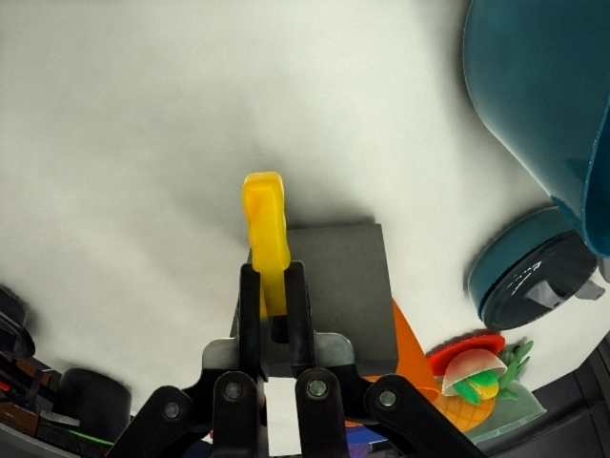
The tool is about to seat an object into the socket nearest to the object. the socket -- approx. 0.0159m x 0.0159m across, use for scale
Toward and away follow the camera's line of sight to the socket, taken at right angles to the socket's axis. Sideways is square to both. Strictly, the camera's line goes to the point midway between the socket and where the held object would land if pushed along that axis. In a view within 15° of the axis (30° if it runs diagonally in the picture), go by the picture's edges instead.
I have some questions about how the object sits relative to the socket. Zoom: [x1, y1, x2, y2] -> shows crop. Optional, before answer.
[190, 200, 360, 370]
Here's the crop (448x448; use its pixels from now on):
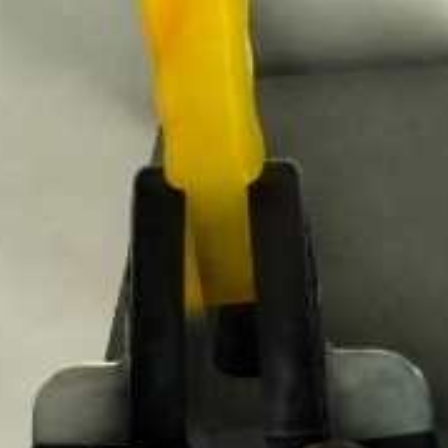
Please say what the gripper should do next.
Tilt the object's rear end 10° left and 10° to the near side, pivoting on its leading end. Turn it 8° clockwise, as seen from its rear end. Move the object 2 mm right and 3 mm to the near side. Then guide it straight in.
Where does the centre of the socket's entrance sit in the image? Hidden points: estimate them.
(265, 331)
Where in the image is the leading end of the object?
(231, 283)
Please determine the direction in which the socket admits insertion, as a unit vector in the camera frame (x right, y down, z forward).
[0.15, 0.73, 0.67]
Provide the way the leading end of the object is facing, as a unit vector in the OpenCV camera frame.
[0.04, 0.87, 0.50]
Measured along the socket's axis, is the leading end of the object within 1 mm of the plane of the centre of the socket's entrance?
no
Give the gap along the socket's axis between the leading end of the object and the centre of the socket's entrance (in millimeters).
11 mm
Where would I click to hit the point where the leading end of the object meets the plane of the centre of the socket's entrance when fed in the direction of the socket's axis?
(246, 321)
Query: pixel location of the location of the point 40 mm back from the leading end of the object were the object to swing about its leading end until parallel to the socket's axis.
(156, 87)
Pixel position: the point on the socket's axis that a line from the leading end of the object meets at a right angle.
(251, 294)
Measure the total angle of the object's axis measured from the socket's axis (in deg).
14°
